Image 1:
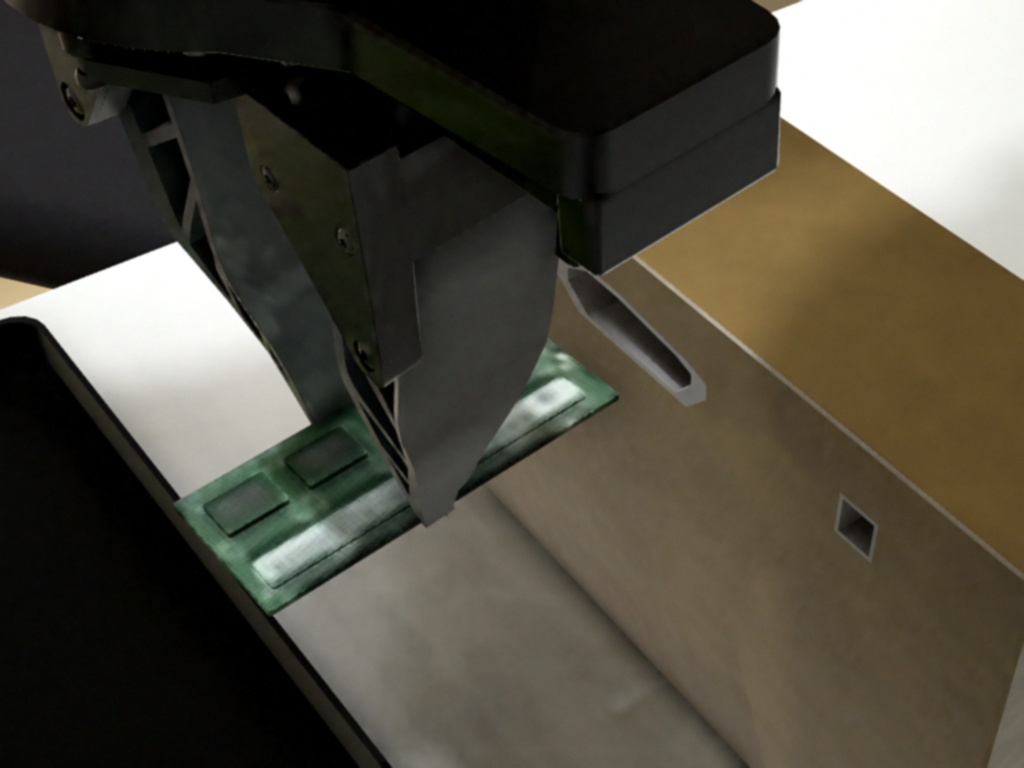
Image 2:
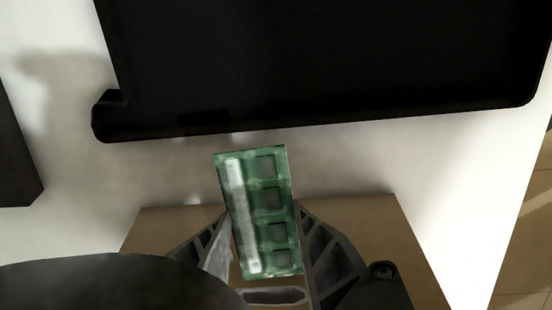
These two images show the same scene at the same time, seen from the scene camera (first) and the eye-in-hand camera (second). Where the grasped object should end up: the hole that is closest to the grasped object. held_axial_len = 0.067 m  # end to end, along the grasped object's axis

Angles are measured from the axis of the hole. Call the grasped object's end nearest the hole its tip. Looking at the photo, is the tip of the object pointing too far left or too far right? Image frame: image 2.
It's pointing too far right.

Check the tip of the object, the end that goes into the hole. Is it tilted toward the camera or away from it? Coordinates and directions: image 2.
Toward the camera

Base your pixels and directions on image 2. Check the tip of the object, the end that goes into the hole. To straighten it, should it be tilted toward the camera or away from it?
Away from it

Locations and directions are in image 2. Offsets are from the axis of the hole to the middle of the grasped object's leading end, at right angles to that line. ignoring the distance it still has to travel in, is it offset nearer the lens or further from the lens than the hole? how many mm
further from the lens, 1.9 mm

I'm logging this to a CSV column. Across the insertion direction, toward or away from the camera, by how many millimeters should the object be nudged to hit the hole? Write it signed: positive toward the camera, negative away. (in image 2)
1.9

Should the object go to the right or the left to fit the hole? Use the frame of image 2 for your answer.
It should go to the left.

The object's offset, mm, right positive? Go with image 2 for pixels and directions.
3.1 mm
